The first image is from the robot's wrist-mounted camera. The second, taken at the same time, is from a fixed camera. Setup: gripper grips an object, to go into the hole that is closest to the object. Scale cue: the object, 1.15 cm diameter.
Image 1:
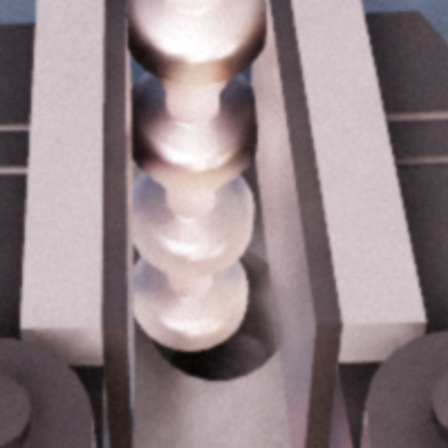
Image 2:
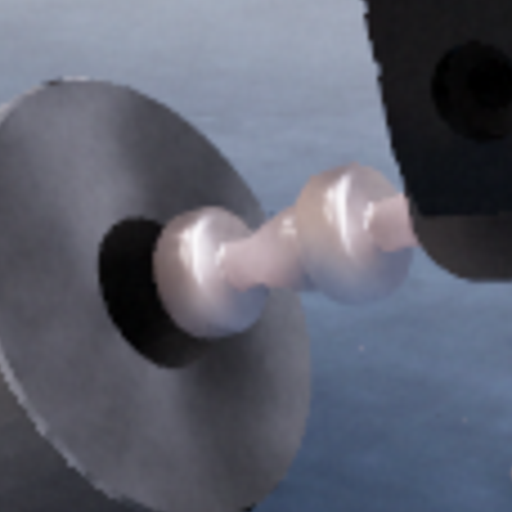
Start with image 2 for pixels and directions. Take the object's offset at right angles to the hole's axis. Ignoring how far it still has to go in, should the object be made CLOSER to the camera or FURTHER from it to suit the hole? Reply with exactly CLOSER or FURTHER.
CLOSER
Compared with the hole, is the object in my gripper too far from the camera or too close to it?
It's too far from the camera.
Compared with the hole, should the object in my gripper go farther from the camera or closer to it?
It should go closer to the camera.
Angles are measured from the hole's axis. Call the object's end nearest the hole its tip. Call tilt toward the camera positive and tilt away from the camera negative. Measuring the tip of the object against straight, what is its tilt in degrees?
-2.9°
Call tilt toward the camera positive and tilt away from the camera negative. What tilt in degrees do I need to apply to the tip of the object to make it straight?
+2.9°
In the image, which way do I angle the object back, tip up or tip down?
Tip down
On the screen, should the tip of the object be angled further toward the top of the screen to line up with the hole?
No
